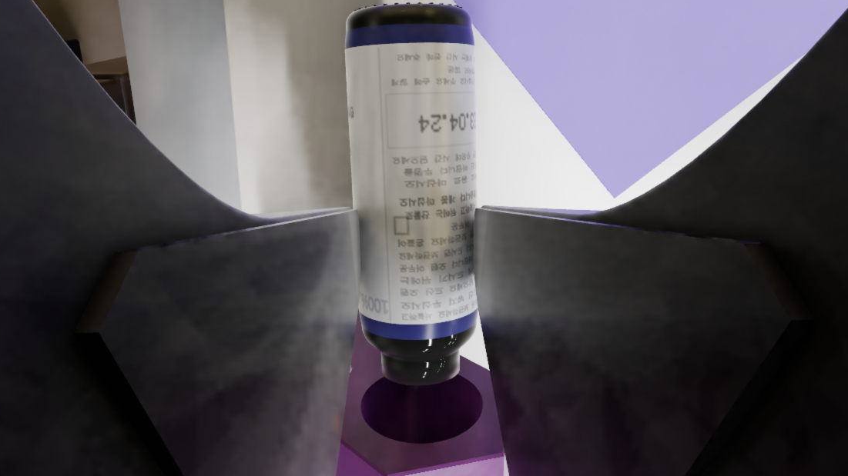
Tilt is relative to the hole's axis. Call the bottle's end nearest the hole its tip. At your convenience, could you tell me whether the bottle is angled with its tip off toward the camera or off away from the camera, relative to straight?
Toward
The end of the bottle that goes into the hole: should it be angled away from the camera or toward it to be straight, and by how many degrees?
Away from the camera, 10°
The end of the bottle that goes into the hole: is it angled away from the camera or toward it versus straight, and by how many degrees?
Toward the camera, 10°
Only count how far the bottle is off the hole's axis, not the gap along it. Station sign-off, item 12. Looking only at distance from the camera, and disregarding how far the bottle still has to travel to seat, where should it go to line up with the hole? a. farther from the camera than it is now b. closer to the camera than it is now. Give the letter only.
a
